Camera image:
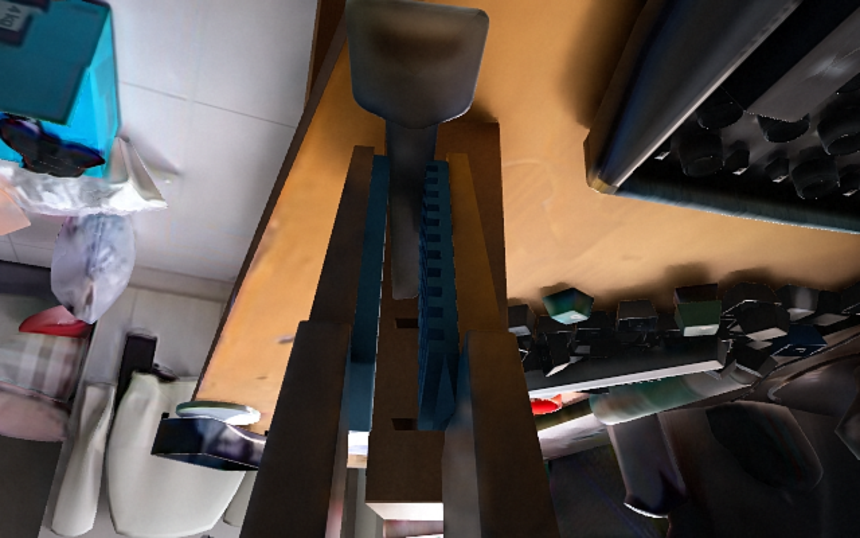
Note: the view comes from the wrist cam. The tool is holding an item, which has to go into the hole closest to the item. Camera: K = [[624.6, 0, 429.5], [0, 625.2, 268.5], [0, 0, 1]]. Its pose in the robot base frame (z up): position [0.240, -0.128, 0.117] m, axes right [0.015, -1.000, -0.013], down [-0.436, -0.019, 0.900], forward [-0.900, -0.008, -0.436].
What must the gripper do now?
Tilt the item's back end 8 degrees left and 25 degrees closer to the camera, pivoting on its leading end. Move the item 1.1 mm right and 2.8 mm farther from the camera. Then slide it straight in.
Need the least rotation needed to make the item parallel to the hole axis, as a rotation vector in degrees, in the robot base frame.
[1, -26, 5]
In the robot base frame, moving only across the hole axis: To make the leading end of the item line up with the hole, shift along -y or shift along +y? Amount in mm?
-y, 0.7 mm
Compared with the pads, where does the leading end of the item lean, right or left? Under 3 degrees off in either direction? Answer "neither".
neither
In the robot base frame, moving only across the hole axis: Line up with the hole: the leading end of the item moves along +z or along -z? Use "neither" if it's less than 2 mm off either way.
-z
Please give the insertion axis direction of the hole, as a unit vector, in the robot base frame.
[-1.00, -0.04, 0.00]
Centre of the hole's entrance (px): [413, 323]
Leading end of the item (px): [405, 297]
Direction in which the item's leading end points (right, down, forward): [-0.07, 0.79, 0.61]
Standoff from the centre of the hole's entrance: 22.7 mm
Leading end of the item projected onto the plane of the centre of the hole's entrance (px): [410, 334]
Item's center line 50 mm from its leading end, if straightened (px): [384, 156]
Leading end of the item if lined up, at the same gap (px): [408, 285]
